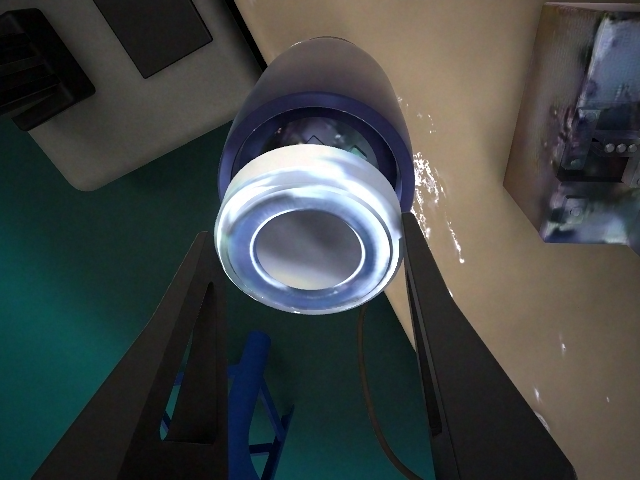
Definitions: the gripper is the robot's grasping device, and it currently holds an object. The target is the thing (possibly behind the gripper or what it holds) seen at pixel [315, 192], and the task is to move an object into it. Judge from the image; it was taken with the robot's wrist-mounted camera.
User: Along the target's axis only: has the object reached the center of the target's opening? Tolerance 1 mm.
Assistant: no
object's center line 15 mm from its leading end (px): (308, 254)
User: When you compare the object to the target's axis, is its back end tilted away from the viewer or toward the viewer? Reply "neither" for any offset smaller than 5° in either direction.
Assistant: away
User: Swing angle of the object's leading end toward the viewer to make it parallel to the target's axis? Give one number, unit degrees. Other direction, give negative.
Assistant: -10
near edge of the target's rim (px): (325, 106)
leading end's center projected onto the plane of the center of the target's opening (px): (313, 202)
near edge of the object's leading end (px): (320, 144)
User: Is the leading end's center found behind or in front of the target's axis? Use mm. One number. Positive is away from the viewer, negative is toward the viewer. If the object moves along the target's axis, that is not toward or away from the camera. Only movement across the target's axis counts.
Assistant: +3.9
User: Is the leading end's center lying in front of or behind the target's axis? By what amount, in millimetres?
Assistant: behind, 3.9 mm
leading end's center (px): (311, 224)
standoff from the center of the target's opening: 17.7 mm
